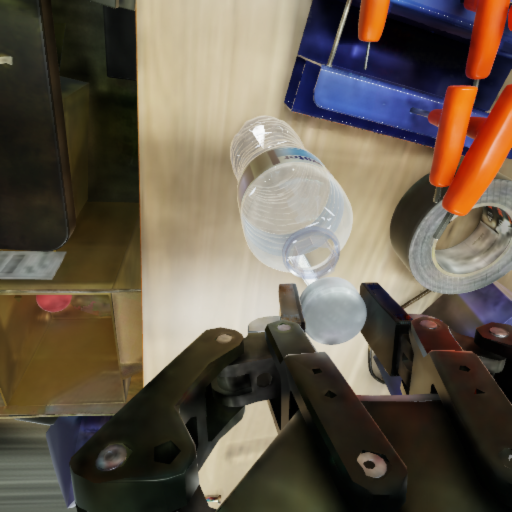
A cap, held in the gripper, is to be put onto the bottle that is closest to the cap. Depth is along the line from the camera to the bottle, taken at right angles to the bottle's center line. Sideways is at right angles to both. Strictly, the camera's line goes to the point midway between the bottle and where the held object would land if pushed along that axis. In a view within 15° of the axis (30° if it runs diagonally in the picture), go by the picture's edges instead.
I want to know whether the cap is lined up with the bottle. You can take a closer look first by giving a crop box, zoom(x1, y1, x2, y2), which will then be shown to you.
zoom(260, 250, 390, 380)
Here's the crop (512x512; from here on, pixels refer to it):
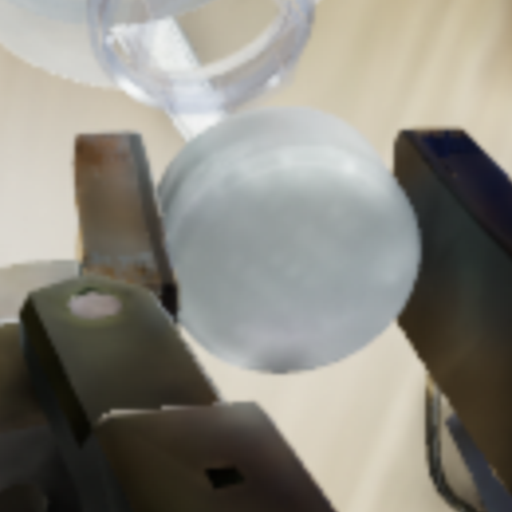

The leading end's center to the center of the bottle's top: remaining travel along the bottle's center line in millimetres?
28.8 mm

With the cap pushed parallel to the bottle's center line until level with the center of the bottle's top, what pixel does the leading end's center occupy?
(210, 68)

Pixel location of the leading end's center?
(270, 217)

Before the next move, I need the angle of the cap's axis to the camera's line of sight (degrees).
33

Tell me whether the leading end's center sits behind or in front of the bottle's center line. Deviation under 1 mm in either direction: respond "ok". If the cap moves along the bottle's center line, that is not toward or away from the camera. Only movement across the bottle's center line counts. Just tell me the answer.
Behind

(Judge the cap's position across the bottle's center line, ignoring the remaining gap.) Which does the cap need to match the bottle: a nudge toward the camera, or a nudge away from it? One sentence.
It needs a nudge toward the camera.

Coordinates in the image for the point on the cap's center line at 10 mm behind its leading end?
(290, 268)

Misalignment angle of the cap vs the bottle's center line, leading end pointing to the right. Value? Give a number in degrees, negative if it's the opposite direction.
0

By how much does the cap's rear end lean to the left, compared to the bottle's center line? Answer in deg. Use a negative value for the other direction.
0

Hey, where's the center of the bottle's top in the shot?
(221, 52)

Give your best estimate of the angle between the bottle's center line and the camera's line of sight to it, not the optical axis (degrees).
36

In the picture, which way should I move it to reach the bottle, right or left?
right

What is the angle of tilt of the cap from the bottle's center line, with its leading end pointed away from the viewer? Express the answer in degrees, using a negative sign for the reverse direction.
9
